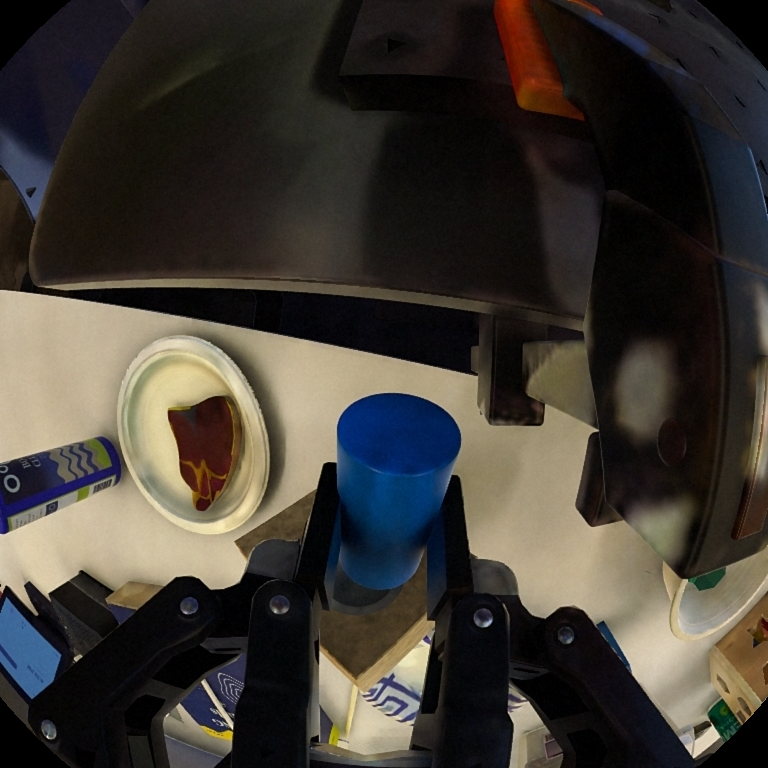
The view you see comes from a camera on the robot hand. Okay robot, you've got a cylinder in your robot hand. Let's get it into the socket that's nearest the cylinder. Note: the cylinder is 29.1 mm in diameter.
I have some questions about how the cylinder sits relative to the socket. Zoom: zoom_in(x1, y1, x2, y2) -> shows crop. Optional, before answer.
zoom_in(220, 360, 590, 730)
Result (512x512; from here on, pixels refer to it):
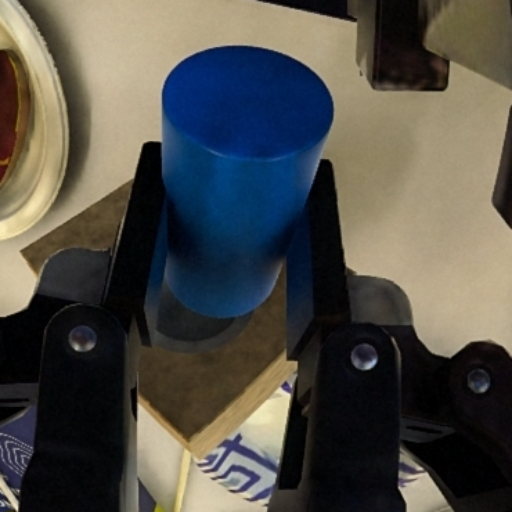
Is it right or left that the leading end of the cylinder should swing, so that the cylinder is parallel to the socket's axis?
Right
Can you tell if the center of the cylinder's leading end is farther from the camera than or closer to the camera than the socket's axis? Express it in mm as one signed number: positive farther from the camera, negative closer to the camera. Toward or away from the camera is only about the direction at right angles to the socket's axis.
-5.4
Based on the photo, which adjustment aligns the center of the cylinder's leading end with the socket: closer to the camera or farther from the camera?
Farther
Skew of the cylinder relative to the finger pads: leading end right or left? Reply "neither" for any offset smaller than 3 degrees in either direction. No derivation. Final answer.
neither
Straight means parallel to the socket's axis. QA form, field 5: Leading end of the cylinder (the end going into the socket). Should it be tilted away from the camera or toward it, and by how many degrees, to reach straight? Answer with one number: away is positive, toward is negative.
-2°
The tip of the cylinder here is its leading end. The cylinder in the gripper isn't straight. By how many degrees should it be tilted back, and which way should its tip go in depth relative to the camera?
2°, tip toward the camera
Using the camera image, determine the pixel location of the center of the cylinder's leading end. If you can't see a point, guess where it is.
[220, 268]
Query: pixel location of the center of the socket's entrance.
[190, 295]
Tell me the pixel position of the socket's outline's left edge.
[139, 299]
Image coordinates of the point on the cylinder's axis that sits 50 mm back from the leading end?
[241, 135]
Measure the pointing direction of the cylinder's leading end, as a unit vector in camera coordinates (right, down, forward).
[-0.08, 0.83, 0.54]
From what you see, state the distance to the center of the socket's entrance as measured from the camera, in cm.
15.0 cm
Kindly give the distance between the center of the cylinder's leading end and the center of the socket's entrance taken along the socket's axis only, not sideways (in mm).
24.5 mm
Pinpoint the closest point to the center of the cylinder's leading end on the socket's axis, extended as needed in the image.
[183, 254]
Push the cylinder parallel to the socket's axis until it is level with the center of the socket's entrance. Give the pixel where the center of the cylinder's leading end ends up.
[222, 307]
